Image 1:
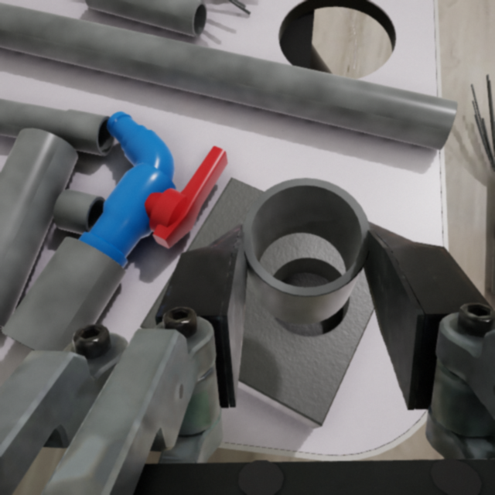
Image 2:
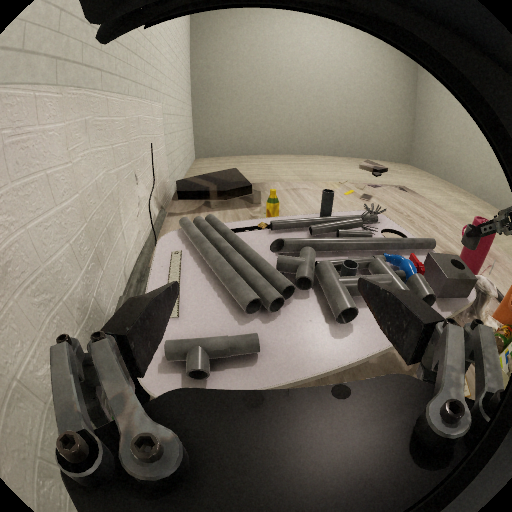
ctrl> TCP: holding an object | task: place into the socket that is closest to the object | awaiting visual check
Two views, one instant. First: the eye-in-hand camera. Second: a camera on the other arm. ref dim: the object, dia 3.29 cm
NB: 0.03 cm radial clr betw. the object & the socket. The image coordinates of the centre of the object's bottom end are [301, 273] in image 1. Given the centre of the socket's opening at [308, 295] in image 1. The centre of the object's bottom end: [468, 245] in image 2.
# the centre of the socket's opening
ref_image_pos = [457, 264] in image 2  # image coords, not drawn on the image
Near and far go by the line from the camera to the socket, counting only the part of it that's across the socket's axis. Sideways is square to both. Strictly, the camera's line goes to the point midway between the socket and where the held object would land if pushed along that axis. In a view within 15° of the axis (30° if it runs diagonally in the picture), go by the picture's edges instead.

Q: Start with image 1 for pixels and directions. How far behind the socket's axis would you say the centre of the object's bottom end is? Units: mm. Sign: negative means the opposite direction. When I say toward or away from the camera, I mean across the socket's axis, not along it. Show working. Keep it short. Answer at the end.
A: Image 1: leading end at [301, 273], socket at [308, 295]
Image 2: leading end at [468, 245], socket at [457, 264]
Let g be the gap along the axis, d the offset away from image 1's camera, and s the offset to the right in image 1
s ≈ -3.8 mm
In image 1 it looks 6.5 mm out along the axis: 0.29 g + 0.96 d + 0.03 s = 6.5
In image 2 it looks 39.2 mm out along the axis: 0.92 g + 0.18 d + 0.35 s = 39.2
Solving: g = 45.4 mm, d = -6.8 mm
Answer: -6.8
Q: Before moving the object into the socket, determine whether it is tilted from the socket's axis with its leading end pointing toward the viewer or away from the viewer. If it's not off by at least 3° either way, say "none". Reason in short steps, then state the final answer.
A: Leading end at [301, 273]
30 mm back along its center line: [305, 238]
If it were straight, that would be at [306, 236]
The difference has a component of 2.4 px toward the viewer
At about 3.51 px/mm, that's 2.4 / 3.51 = 0.7 mm
Its back end leans asin(0.7 / 30) = 1° that way, so its leading end points away from the viewer
Answer: none
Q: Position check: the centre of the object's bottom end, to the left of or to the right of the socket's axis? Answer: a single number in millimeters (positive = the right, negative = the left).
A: -3.8
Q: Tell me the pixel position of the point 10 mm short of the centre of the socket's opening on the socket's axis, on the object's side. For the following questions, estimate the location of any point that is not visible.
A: [309, 288]
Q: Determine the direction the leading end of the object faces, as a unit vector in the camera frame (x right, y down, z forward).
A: [0.07, 0.35, 0.93]
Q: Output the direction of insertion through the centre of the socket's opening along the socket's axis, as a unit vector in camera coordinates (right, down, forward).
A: [0.06, 0.37, 0.93]
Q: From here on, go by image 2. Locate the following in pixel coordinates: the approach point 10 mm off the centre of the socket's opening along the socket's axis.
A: [459, 259]
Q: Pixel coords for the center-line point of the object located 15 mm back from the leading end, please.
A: [471, 237]
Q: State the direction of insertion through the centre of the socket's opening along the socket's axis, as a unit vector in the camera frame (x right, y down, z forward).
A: [0.01, 0.83, 0.55]
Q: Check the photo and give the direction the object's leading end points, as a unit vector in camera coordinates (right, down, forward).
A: [0.02, 0.82, 0.57]
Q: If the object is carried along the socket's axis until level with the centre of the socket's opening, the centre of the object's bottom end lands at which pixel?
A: [459, 266]
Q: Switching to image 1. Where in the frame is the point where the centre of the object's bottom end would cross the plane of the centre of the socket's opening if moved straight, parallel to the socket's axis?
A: [296, 309]
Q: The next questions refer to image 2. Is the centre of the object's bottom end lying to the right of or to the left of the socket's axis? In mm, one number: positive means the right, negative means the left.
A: +4.2
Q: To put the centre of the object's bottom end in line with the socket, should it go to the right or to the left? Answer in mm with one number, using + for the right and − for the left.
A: -4.2
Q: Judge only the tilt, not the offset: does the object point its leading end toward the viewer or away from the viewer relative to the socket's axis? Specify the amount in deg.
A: Away, 1°
